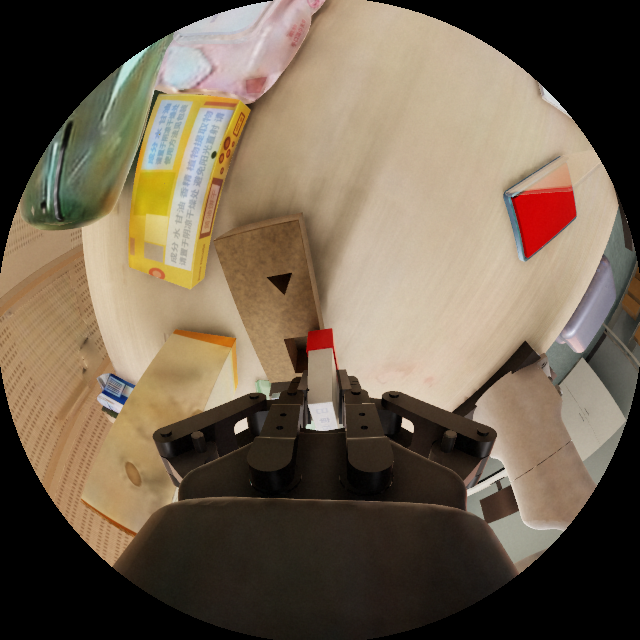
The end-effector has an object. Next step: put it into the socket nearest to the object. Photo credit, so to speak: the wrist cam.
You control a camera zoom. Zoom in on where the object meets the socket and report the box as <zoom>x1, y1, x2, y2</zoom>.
<zoom>260, 270, 440, 450</zoom>
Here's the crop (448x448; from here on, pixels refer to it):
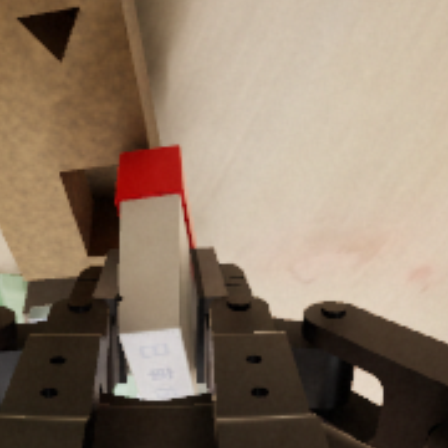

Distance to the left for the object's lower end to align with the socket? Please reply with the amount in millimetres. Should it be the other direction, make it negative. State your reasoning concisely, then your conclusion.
Leading end at [159, 198], socket at [103, 214]
Gap along the axis ≈ 3.7 mm
Pushed straight in, it lands at [159, 190]
Its miss has a component of 54.9 px to the right
Scale that way ≈ 3.12 px/mm
Offset = 54.9 / 3.12 = 17.6 mm
Answer: +17.6

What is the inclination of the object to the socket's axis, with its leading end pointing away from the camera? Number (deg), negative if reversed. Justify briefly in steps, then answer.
If it were straight, the object would be seen about 42° from end-on
It's seen about 38° from end-on
Its tail end leans 42 - 38 = 4° nearer to the camera, so its leading end points further from the camera
Answer: +4

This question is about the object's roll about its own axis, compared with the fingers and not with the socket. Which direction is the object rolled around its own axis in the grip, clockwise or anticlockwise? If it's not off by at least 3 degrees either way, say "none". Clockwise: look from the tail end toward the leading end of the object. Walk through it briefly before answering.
Across its leading end, its midline runs from [131, 202] to [188, 194]
Square in the fingers, that would run from [130, 199] to [189, 197]
So it's rolled about 8° anticlockwise
Answer: Anticlockwise

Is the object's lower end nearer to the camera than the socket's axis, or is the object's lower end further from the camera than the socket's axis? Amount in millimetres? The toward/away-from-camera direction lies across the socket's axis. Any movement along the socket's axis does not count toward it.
Nearer, 11.1 mm

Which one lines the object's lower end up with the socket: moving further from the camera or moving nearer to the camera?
Further

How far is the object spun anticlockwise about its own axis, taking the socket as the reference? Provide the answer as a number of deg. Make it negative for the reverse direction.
+1

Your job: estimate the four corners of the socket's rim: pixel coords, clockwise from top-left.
[58, 171], [122, 163], [144, 251], [88, 257]

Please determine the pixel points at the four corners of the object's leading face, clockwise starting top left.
[119, 152], [180, 143], [196, 239], [142, 246]

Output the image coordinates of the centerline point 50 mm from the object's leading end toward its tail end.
[161, 324]

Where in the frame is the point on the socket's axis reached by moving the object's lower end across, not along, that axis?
[103, 222]
